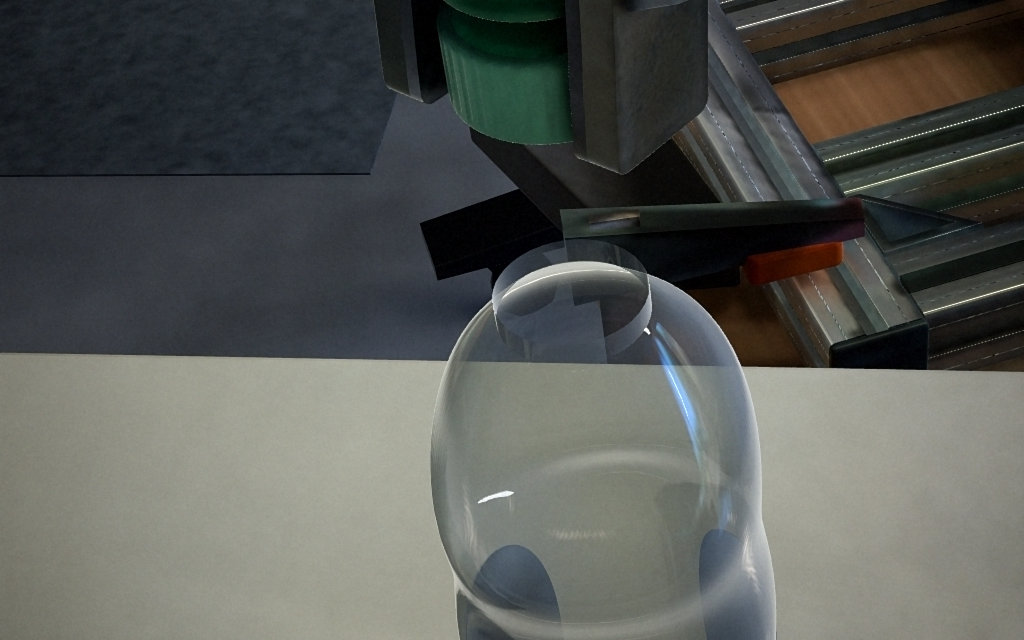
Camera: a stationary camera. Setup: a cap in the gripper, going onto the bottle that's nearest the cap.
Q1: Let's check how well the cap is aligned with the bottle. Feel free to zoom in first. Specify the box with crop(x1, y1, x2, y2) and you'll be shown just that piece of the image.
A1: crop(300, 0, 870, 570)
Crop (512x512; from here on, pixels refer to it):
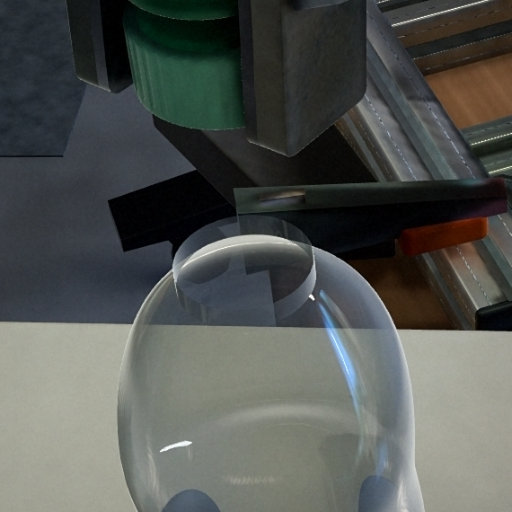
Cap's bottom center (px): [230, 70]
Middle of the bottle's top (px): [245, 280]
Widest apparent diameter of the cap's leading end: 195 px
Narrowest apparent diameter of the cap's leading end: 114 px
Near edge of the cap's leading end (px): [238, 129]
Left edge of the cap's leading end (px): [133, 85]
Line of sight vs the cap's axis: 55°
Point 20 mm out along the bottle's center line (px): [232, 186]
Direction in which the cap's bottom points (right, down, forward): [0.14, 0.73, 0.67]
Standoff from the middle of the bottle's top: 37.8 mm
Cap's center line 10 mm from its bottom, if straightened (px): [222, 15]
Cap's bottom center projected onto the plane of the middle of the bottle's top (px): [255, 254]
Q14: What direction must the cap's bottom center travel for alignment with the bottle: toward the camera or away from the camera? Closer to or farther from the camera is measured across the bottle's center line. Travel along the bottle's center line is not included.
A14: Toward
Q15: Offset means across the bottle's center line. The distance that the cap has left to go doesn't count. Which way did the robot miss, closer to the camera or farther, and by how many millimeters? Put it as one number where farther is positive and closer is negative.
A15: +5.9 mm
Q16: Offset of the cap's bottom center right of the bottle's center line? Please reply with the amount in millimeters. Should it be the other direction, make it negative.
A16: 2.2
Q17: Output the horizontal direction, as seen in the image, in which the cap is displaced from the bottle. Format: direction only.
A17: right
